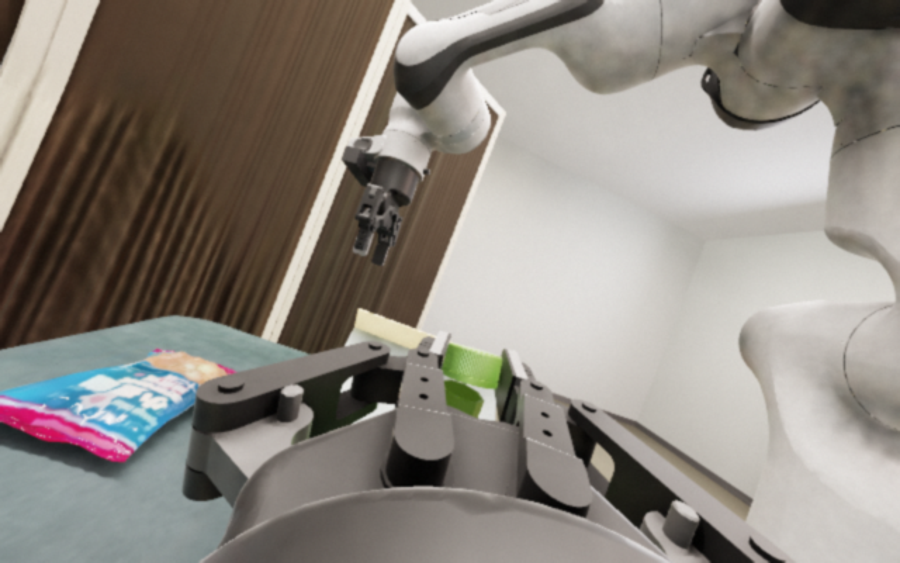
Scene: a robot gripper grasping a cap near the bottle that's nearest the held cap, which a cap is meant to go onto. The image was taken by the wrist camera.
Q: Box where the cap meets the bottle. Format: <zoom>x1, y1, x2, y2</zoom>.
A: <zoom>380, 340, 530, 490</zoom>
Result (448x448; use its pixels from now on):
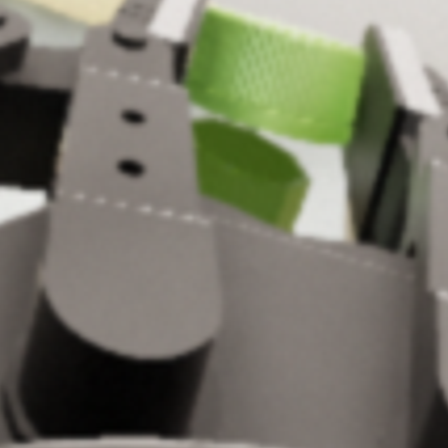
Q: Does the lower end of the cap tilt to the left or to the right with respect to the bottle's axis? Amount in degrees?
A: 8° right
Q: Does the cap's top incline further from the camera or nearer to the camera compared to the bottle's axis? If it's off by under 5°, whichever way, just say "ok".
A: Further
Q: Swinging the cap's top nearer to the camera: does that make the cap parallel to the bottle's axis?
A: Yes
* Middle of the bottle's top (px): (246, 150)
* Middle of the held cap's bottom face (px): (264, 117)
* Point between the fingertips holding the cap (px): (276, 64)
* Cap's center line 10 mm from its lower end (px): (278, 59)
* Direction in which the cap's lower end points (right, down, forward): [-0.26, 0.95, -0.17]
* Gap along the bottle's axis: 7.1 mm
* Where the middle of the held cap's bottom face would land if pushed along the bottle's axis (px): (249, 155)
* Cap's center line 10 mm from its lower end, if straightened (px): (284, 63)
